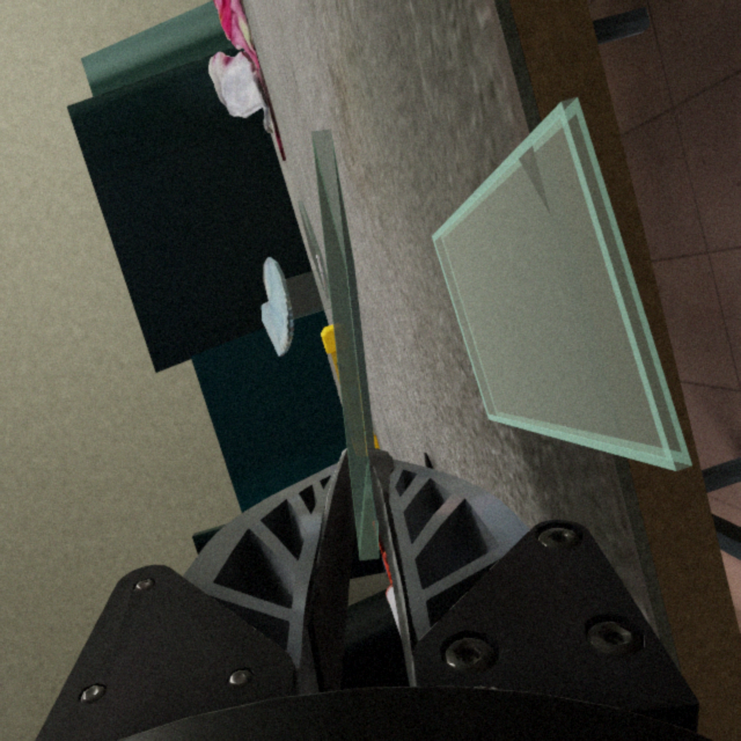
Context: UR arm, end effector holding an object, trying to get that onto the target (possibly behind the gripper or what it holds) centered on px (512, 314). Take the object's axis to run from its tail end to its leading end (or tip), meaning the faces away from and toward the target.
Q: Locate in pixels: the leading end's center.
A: [362, 357]
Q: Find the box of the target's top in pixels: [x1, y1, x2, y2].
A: [431, 94, 676, 472]
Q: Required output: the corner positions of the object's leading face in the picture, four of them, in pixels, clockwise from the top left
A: [331, 129], [354, 262], [376, 463], [379, 565]
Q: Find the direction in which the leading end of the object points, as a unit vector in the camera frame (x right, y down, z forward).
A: [0.99, -0.11, 0.00]
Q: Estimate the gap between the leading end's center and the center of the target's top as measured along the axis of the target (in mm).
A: 53.7 mm
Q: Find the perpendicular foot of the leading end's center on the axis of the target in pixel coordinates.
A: [361, 361]
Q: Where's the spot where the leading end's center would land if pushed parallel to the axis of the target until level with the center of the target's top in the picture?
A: [518, 309]
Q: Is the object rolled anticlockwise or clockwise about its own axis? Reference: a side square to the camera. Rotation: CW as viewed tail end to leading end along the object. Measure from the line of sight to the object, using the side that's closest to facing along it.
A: anticlockwise
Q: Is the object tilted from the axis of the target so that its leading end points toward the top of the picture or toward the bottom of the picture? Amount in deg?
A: down, 11 deg
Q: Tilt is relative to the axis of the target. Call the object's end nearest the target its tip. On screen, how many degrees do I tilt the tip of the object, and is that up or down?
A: 11°, up
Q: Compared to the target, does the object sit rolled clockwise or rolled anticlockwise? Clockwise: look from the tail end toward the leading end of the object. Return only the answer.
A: anticlockwise
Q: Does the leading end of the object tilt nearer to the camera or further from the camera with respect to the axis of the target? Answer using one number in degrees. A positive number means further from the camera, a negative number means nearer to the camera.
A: -6
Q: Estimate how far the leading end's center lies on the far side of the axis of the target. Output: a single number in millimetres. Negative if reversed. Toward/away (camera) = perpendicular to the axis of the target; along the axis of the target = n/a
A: -6.6
